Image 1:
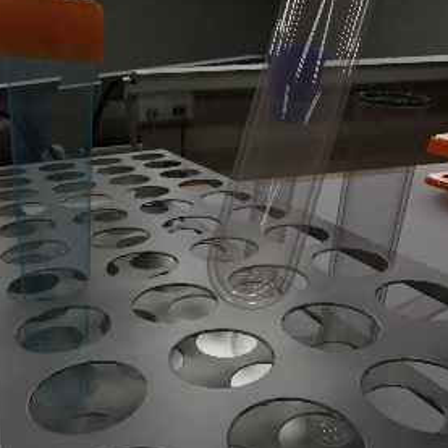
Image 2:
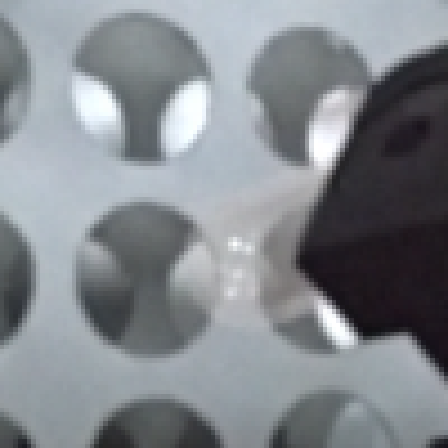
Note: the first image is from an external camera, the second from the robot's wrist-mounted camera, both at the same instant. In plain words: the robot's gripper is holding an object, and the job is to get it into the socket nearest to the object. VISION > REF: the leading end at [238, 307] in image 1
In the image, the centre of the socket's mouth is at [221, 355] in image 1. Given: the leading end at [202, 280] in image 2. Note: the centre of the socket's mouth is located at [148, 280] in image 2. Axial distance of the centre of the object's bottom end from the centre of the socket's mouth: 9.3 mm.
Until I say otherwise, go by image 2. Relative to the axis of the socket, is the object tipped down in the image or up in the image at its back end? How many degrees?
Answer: up, 6.9°

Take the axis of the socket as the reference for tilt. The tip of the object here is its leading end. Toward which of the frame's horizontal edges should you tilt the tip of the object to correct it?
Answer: Toward the top edge

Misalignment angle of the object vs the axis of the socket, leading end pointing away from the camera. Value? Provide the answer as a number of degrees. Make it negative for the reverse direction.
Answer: -28.4

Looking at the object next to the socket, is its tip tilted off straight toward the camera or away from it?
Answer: Its tip is tilted off toward the camera.

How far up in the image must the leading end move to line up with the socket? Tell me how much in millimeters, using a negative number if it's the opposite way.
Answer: 1.4

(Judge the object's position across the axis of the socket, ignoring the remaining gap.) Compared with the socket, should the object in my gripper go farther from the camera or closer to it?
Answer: It should go closer to the camera.

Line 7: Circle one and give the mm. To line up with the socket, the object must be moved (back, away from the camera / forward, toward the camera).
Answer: Forward, toward the camera, 2.9 mm
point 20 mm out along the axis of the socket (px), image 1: [218, 251]
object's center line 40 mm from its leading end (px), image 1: [306, 78]
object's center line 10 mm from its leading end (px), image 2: [268, 254]
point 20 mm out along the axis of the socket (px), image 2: [214, 265]
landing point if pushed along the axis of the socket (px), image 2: [172, 287]
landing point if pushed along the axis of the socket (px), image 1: [238, 353]
